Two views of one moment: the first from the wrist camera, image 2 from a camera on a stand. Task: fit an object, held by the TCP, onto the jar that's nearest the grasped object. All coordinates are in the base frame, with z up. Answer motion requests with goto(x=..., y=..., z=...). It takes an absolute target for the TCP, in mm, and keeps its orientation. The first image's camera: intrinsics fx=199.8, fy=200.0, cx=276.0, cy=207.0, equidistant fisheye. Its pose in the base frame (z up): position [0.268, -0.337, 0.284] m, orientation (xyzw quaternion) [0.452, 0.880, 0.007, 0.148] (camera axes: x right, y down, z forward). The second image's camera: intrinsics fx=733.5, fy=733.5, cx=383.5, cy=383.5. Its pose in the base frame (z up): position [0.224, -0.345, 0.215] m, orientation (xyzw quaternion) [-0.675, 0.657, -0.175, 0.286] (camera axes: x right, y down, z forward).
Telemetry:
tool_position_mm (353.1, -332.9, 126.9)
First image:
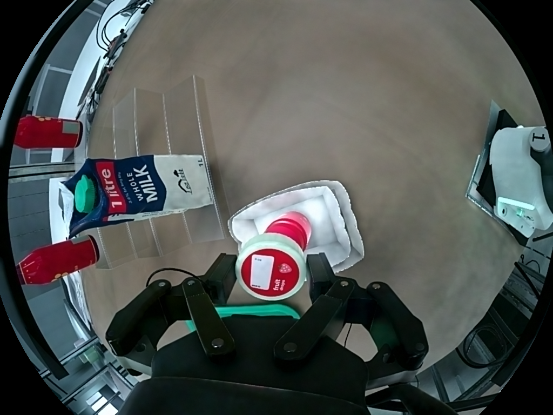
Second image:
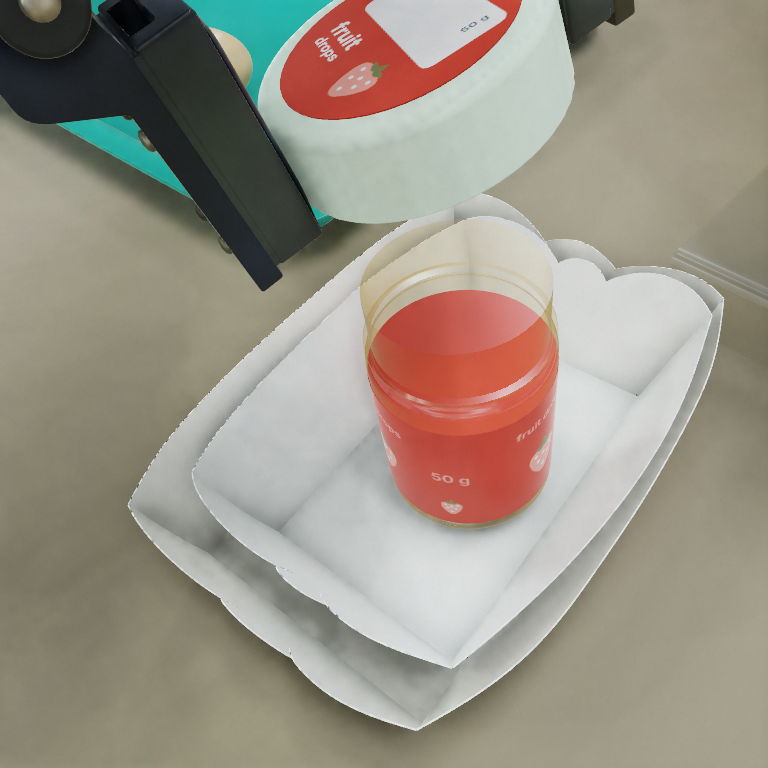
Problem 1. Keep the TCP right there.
goto(x=353.1, y=-332.9, z=126.9)
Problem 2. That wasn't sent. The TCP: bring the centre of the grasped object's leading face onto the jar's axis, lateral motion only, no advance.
goto(x=359.1, y=-334.9, z=126.9)
